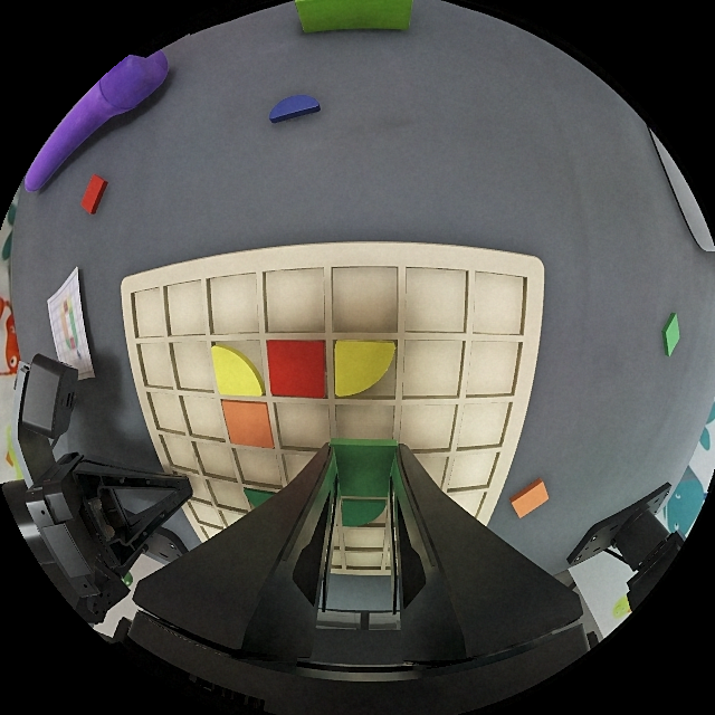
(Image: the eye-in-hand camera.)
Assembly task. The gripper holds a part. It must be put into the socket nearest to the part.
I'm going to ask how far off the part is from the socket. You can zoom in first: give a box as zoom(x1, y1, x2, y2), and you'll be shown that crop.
zoom(310, 360, 440, 490)
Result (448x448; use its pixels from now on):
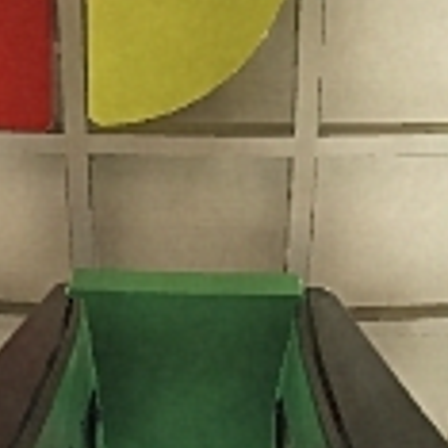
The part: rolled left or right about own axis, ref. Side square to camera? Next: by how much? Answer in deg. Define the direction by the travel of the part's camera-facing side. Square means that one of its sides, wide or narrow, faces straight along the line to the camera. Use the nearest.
0°
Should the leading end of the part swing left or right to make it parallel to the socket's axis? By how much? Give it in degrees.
1° right
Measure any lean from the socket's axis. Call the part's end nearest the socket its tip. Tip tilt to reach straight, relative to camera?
4° toward the camera.
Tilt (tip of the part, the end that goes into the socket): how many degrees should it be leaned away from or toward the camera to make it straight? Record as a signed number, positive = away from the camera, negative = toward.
-4°
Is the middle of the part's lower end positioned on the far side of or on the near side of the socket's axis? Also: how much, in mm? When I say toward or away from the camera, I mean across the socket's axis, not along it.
2 mm to the far side
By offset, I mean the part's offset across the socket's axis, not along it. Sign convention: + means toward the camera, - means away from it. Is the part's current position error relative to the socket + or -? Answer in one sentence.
The error is -.
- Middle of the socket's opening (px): [190, 244]
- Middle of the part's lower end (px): [183, 363]
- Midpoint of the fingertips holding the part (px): [184, 333]
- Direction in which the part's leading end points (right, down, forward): [0.04, -0.20, 0.98]
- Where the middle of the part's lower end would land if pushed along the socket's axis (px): [188, 258]
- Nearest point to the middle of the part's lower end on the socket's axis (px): [185, 347]
